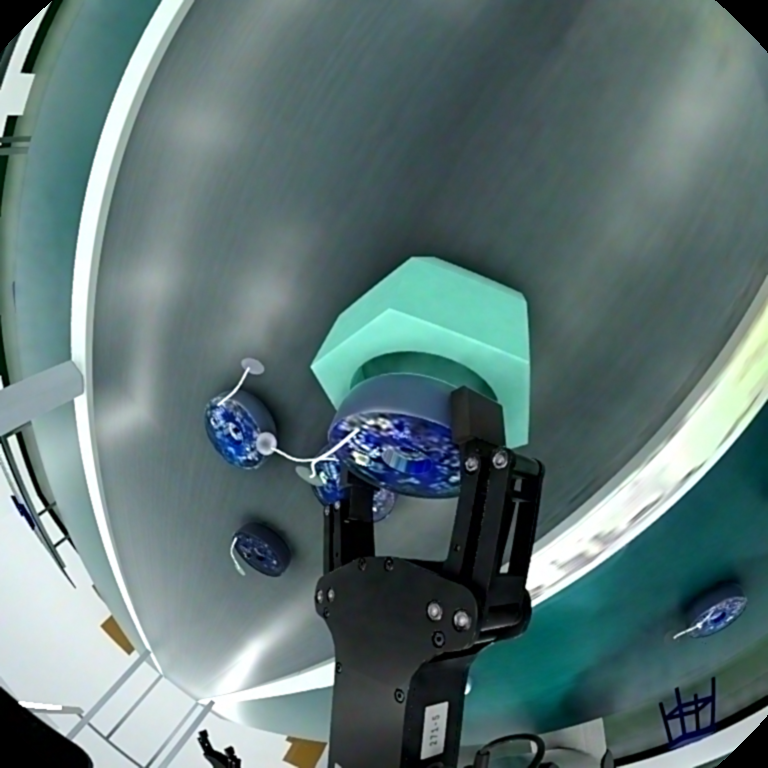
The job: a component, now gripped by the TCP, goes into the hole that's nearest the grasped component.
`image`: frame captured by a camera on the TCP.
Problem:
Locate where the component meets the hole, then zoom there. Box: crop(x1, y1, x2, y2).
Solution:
crop(260, 230, 580, 550)
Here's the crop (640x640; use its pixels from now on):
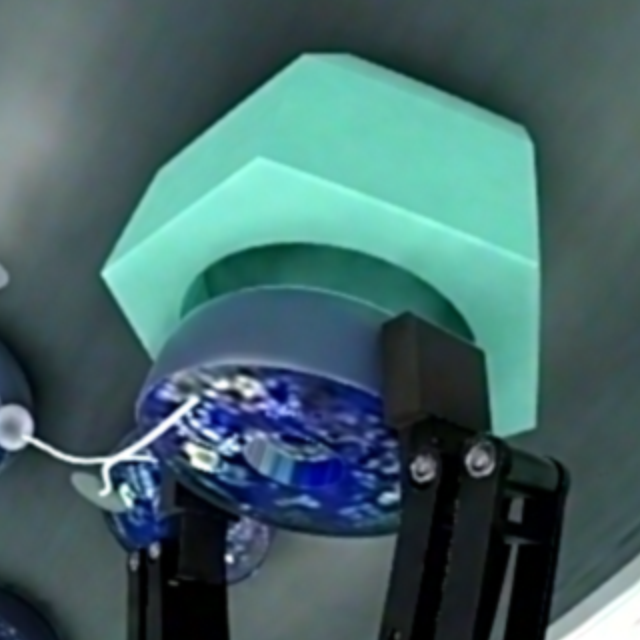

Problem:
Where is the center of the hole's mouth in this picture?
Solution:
(325, 355)

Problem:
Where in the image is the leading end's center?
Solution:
(315, 383)

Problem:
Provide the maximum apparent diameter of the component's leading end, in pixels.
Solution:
288

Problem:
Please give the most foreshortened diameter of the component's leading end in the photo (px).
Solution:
168

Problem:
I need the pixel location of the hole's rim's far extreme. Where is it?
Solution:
(306, 431)

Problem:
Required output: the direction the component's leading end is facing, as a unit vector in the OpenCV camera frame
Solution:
[0.27, -0.73, 0.63]

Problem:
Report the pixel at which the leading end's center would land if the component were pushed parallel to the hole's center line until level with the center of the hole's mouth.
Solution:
(322, 355)

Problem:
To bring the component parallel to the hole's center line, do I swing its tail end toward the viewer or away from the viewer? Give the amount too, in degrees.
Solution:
0.7° away
